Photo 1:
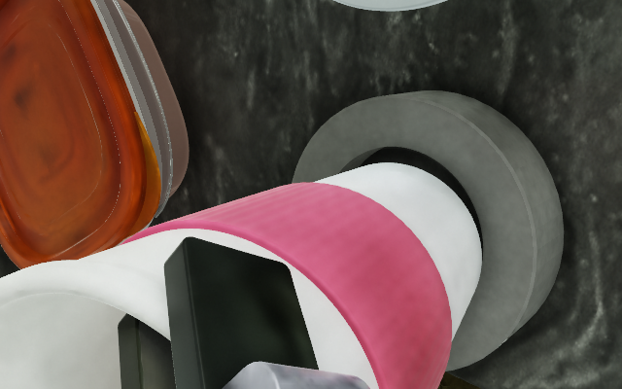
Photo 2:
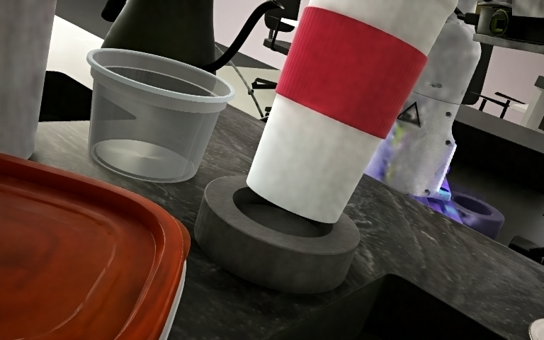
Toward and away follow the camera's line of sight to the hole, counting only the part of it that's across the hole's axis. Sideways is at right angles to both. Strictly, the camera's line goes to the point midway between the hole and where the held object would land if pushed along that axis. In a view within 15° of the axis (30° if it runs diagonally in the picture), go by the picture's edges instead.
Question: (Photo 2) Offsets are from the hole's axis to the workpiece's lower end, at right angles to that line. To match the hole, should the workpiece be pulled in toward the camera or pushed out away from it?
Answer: Pulled in
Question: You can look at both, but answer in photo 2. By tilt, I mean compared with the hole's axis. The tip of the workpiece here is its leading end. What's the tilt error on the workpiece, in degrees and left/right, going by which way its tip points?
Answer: 5° left
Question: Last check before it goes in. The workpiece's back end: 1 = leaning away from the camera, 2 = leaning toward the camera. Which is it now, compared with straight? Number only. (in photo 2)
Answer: 1
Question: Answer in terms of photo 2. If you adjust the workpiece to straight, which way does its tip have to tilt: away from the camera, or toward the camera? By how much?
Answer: Away from the camera, 10 degrees
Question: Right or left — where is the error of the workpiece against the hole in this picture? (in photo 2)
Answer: Right
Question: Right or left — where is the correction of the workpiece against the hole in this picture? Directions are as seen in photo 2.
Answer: Left
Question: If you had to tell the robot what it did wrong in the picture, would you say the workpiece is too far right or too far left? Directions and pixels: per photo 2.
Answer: I'd say it's too far right.
